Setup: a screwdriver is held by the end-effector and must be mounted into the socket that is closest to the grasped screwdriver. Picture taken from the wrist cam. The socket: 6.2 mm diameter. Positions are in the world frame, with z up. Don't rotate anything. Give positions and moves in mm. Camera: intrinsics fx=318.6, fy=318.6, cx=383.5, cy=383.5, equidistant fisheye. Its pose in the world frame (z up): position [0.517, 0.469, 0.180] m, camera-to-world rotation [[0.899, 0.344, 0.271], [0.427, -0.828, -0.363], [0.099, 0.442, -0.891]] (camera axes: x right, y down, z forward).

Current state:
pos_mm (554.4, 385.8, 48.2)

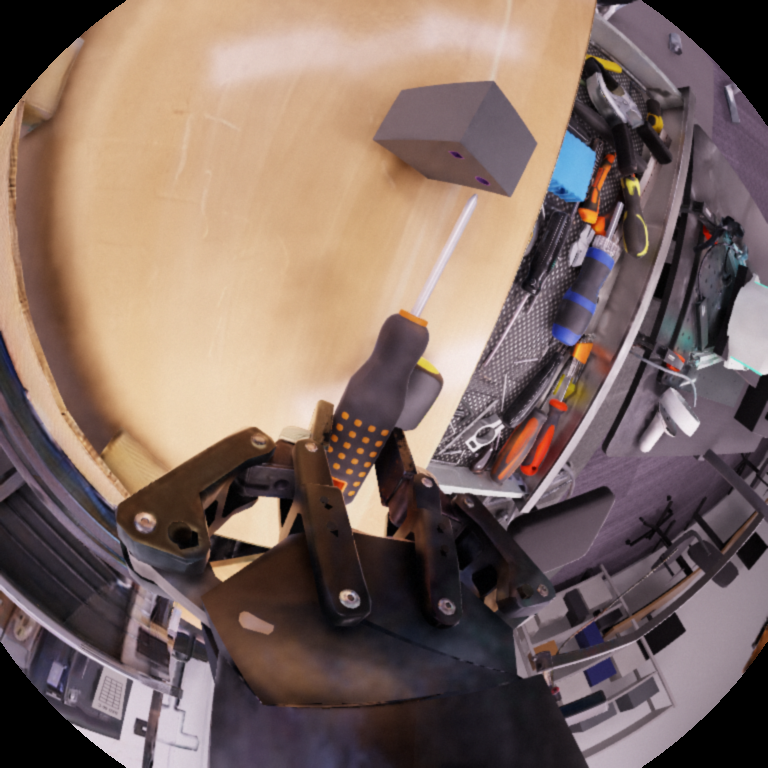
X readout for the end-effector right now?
554.4
